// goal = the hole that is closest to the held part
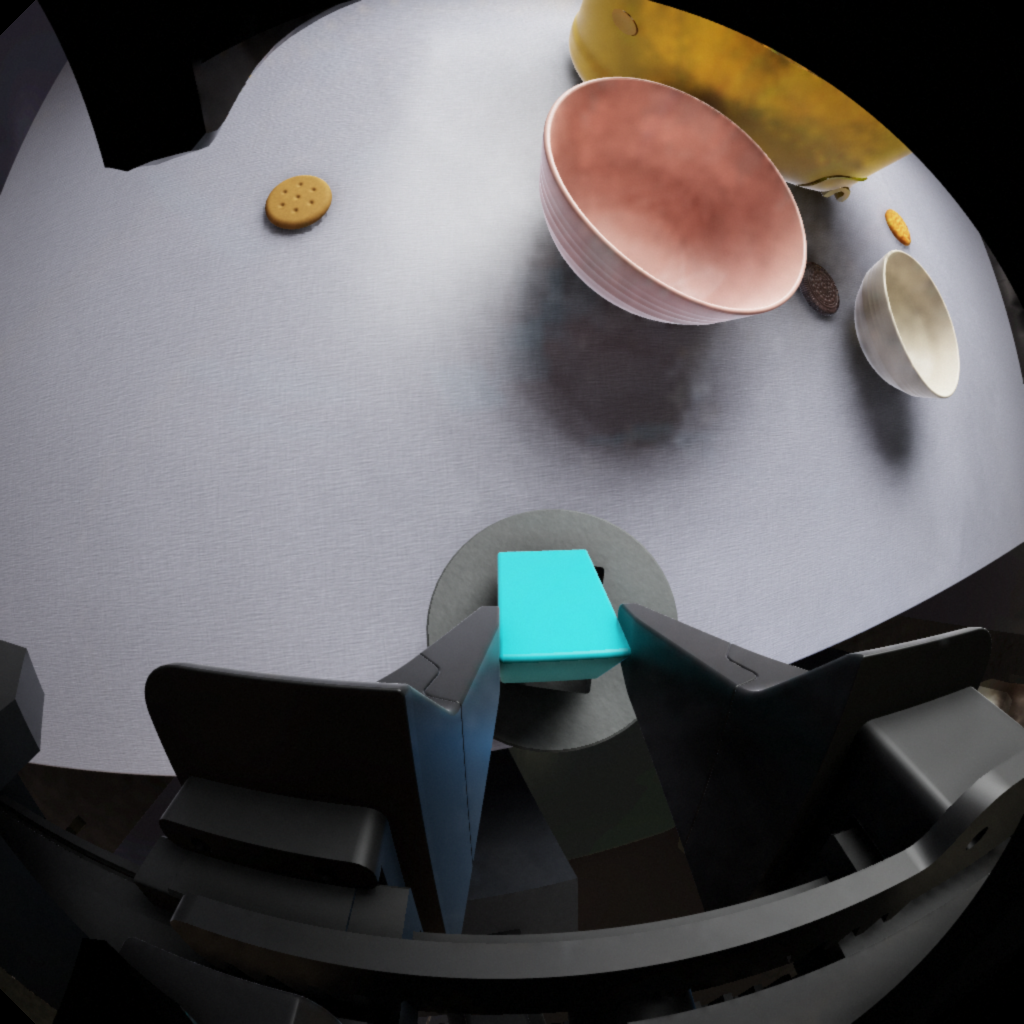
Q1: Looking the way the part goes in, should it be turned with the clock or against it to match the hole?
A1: With it
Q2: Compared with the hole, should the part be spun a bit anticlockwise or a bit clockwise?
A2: clockwise
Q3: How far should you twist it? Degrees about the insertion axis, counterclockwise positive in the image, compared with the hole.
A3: -12
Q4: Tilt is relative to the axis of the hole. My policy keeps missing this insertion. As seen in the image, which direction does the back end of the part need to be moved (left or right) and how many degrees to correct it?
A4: Left, 5 degrees
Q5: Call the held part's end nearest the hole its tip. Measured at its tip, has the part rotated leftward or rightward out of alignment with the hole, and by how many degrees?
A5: Leftward, 5°
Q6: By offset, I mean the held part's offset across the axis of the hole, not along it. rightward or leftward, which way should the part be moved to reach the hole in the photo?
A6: rightward
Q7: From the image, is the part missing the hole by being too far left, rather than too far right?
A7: Yes
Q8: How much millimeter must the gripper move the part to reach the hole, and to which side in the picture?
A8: 1.9 mm to the right
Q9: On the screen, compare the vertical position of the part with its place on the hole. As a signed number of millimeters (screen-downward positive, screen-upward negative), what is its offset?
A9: -0.6 mm
